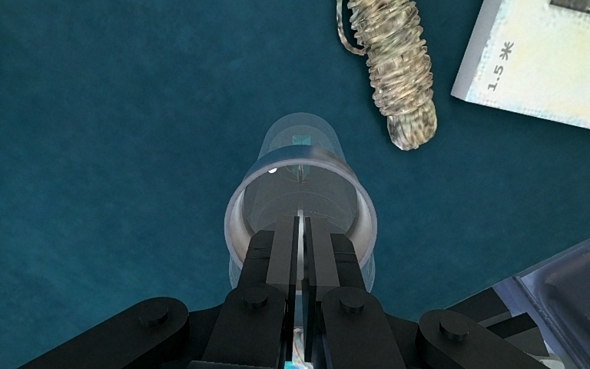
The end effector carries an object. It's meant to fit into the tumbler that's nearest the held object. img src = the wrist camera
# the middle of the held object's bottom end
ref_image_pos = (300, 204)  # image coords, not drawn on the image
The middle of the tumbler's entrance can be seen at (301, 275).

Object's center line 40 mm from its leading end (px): (300, 263)
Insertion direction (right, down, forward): [0.01, -0.37, 0.93]
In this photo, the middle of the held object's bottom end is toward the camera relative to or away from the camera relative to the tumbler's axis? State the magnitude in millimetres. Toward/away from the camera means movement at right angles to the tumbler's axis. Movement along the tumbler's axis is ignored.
Toward, 33 mm
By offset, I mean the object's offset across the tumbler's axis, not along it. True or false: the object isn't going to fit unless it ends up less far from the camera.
False
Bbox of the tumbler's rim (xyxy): [236, 217, 366, 326]
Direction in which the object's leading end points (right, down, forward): [0.01, -0.37, 0.93]
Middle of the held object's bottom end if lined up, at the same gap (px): (301, 277)
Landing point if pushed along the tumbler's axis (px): (300, 203)
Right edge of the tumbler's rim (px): (367, 275)
